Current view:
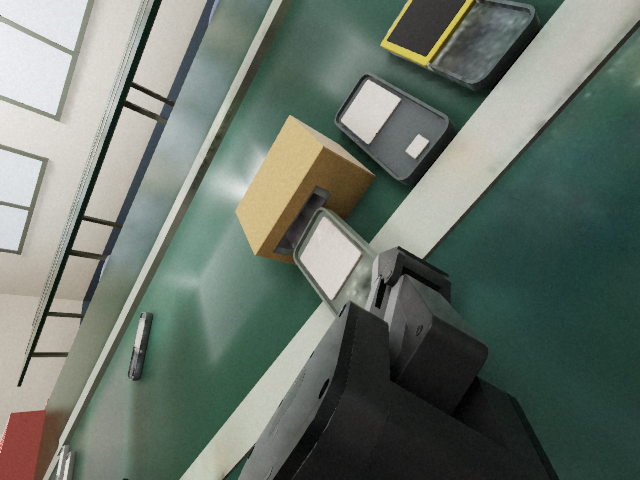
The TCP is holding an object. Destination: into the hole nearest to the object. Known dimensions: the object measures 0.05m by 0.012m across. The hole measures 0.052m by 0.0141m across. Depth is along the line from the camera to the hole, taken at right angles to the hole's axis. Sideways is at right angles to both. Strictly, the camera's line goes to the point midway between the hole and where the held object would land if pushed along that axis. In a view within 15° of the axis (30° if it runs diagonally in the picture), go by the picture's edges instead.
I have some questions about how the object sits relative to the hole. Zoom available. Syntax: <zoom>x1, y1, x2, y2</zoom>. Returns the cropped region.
<zoom>220, 120, 420, 320</zoom>
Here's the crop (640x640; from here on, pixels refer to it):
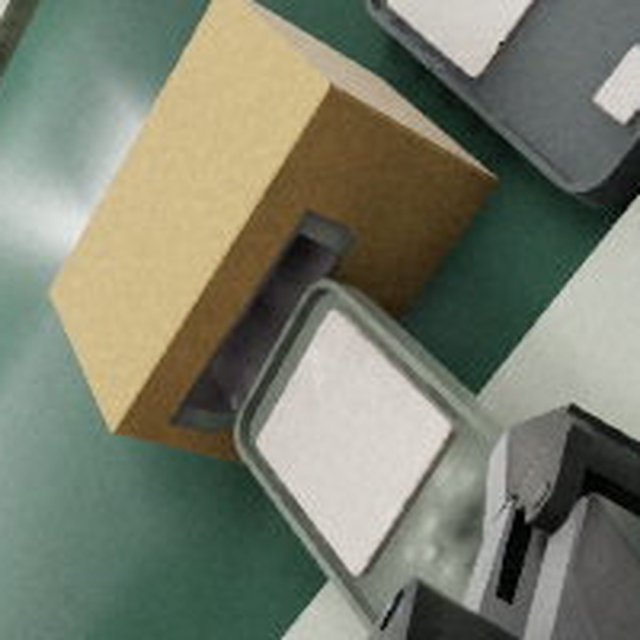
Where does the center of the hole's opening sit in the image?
(262, 330)
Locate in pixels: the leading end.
(287, 357)
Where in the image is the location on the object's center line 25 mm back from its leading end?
(336, 413)
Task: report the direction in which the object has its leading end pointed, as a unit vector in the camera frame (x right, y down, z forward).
[-0.48, -0.53, 0.70]
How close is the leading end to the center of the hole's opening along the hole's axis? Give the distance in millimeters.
1.5 mm
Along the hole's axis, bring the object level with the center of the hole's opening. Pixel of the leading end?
(285, 354)
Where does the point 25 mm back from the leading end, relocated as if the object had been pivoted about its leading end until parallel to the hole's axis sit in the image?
(329, 419)
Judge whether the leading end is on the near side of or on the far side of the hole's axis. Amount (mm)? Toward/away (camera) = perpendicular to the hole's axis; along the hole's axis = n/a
11.0 mm to the far side
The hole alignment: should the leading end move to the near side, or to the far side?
Near side
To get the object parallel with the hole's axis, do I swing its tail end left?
Yes
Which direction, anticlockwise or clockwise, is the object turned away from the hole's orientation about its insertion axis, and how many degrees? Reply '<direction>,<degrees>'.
anticlockwise,2
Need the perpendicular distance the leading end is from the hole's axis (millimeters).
11.0
